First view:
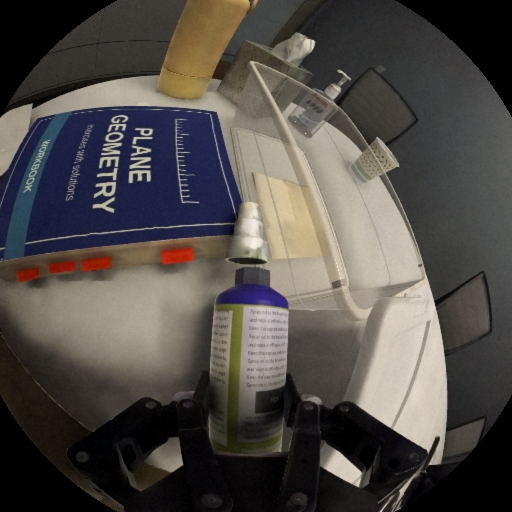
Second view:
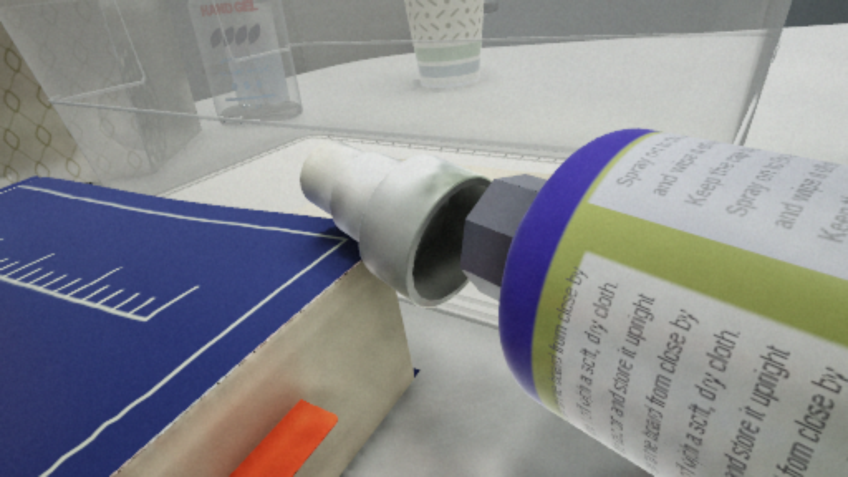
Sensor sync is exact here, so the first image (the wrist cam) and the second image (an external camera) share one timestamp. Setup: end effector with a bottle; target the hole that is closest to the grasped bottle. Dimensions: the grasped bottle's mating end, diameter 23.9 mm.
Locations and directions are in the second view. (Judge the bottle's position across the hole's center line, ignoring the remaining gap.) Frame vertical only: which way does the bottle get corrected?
Toward the bottom

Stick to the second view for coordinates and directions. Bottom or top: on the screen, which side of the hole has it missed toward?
top

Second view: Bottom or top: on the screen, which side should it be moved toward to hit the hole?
bottom

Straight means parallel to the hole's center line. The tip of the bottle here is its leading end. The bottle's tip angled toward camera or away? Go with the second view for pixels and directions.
away

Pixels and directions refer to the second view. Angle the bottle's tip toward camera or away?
toward

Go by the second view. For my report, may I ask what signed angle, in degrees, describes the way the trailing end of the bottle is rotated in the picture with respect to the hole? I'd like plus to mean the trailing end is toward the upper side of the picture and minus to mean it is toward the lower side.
+5°
